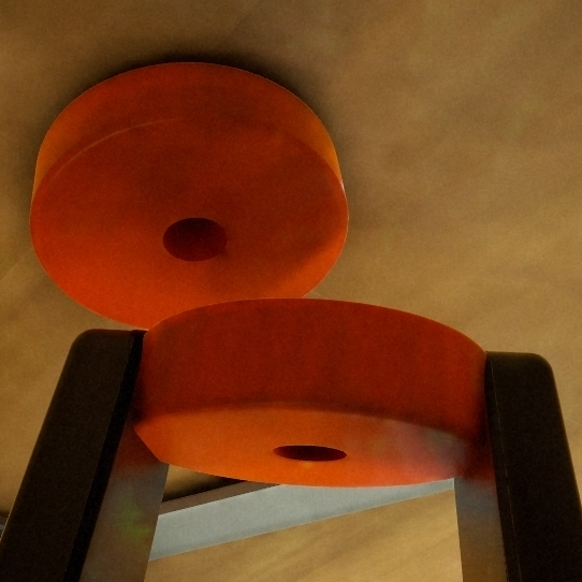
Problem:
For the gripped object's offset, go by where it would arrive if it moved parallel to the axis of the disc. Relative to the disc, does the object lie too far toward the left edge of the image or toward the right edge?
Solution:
It lies too far toward the right edge.

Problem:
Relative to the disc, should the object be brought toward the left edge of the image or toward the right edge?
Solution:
It should be brought toward the left edge.

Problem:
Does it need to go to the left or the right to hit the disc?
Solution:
left

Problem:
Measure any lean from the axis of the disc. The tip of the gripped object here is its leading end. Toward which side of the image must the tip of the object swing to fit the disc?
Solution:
Left

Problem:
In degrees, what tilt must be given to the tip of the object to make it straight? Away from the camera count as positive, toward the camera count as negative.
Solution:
+17°

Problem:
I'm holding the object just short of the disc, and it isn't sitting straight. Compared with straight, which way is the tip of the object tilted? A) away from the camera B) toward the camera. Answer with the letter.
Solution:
B

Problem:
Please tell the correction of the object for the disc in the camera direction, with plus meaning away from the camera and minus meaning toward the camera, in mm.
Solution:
-1.3 mm

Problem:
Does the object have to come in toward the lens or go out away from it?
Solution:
in

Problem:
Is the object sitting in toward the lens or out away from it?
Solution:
out
